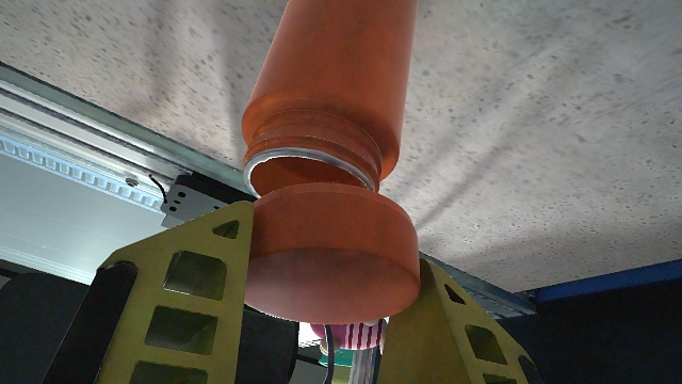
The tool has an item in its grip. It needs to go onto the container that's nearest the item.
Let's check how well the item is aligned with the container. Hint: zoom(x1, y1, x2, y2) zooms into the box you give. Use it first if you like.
zoom(240, 94, 530, 384)
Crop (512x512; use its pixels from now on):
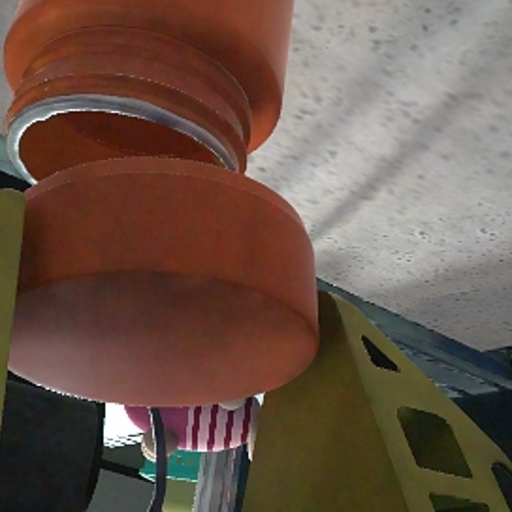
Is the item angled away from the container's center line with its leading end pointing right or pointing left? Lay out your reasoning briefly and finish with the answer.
Leading end at (156, 248)
10 mm back along its center line: (153, 302)
If it were straight, that would be at (144, 304)
The difference has a component of 8.4 px right
At about 6.31 px/mm, that's 8.4 / 6.31 = 1.3 mm
Its tail end leans asin(1.3 / 10) = 7° that way, so its leading end points left
=> Left
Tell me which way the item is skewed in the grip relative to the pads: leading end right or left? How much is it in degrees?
Left, 1°
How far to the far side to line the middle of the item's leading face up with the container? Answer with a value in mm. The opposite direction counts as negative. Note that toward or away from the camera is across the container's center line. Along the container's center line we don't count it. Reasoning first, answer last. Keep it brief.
Leading end at (156, 248), container at (120, 173)
Gap along the axis ≈ 12.2 mm
Pushed straight on, it lands at (169, 185)
Its miss has a component of 0.2 px to the far side
Scale that way ≈ 2.82 px/mm
Offset = 0.2 / 2.82 = 0.1 mm
=> -0.1
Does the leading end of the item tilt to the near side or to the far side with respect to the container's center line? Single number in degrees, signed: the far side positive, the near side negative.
+7
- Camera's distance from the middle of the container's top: 12.9 cm
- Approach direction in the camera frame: [0.17, -0.84, 0.51]
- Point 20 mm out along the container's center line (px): (93, 279)
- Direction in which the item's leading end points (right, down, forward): [0.03, -0.80, 0.60]
